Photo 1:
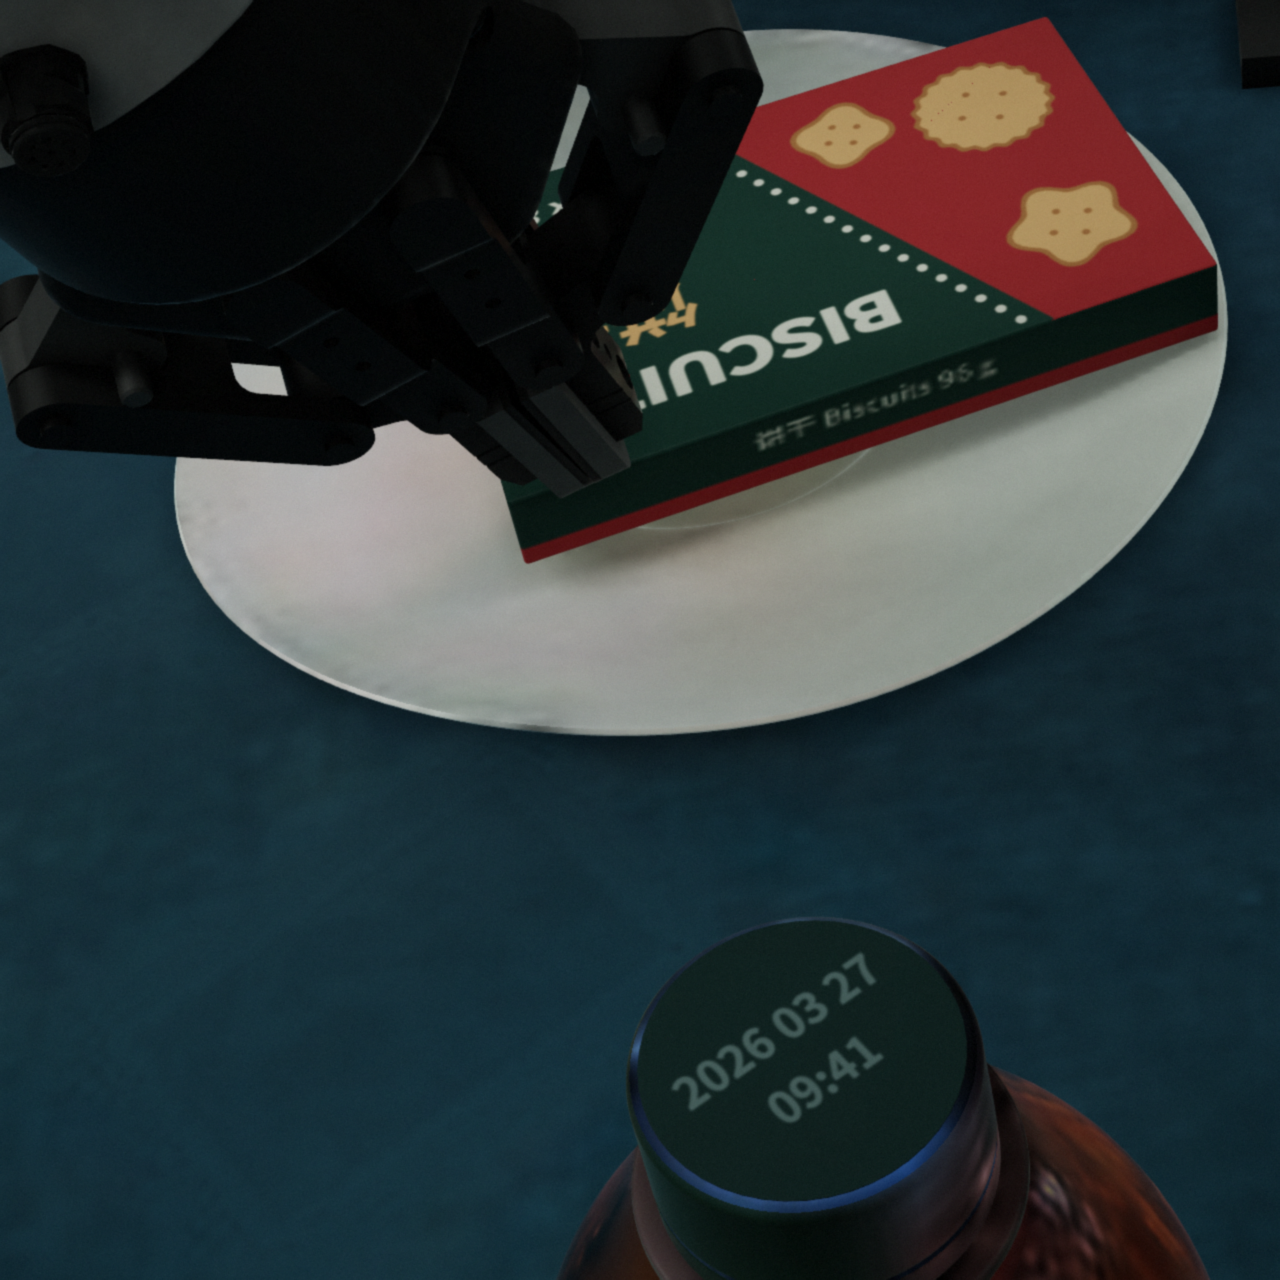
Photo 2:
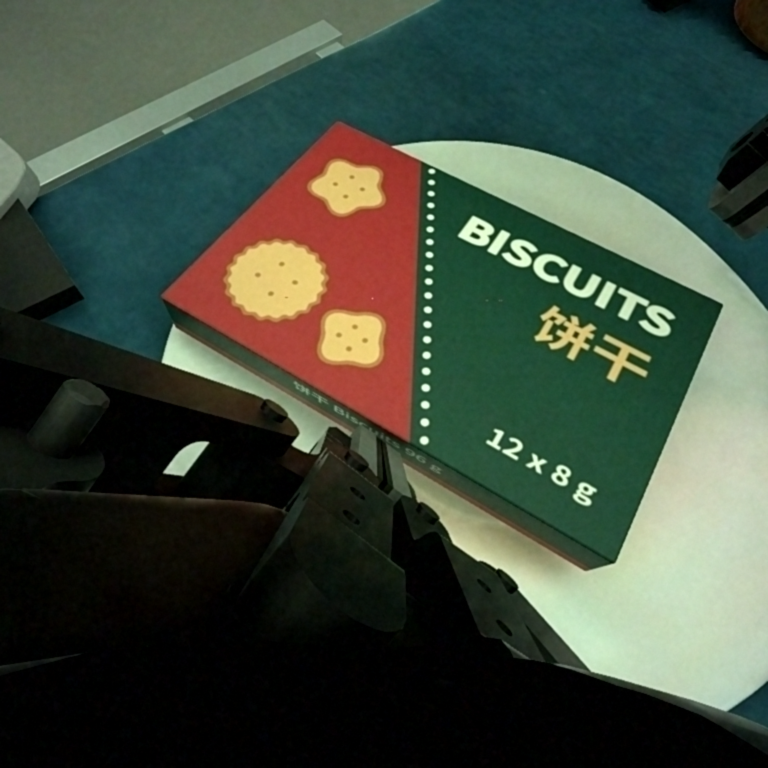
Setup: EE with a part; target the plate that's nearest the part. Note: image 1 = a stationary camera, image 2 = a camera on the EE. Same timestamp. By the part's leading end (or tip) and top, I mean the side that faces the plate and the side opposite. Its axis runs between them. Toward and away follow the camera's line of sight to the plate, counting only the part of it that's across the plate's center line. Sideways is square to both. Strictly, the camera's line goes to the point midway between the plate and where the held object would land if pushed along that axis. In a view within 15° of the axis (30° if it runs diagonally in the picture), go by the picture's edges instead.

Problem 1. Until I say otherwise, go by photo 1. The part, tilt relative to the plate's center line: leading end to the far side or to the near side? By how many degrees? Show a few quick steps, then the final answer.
Leading end at [806, 306]
10 mm back along its center line: [800, 268]
If it were straight, that would be at [800, 268]
The difference has a component of 0.3 px to the near side
At about 3.14 px/mm, that's 0.3 / 3.14 = 0.1 mm
Its top leans asin(0.1 / 10) = 1° that way, so its leading end points to the far side
Final answer: 1 degree to the far side
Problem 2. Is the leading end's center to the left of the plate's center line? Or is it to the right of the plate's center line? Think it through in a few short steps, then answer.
Leading end at [806, 306], plate at [681, 341]
Gap along the axis ≈ 2.8 mm
Pushed straight in, it lands at [808, 316]
Its miss has a component of 129.6 px right
Scale that way ≈ 4.89 px/mm
Offset = 129.6 / 4.89 = 26.5 mm
Final answer: right
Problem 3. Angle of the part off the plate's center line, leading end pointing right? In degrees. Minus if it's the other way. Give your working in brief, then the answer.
Leading end at [806, 306]
10 mm back along its center line: [800, 268]
If it were straight, that would be at [800, 268]
The difference has a component of 0.3 px right
At about 4.99 px/mm, that's 0.3 / 4.99 = 0.1 mm
Its top leans asin(0.1 / 10) = 1° that way, so its leading end points left
Final answer: -1
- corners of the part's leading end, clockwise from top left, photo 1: [426, 276], [1050, 80], [1231, 339], [529, 565]
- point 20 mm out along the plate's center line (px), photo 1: [664, 265]
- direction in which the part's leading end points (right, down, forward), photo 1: [0.17, 0.67, 0.73]
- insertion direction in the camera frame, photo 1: [0.18, 0.67, 0.72]
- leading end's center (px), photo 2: [446, 329]
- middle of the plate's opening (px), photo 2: [508, 384]
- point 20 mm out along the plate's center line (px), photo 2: [529, 354]
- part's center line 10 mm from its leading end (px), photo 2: [452, 312]
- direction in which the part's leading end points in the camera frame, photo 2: [-0.09, 0.43, 0.90]
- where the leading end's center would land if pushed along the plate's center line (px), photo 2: [444, 334]
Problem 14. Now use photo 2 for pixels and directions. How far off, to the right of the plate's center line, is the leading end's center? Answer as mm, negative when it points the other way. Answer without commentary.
-25.8
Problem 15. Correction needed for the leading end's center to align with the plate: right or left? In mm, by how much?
25.8 mm right
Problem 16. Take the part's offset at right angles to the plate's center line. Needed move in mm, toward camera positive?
6.0 mm
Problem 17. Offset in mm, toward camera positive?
-6.0 mm
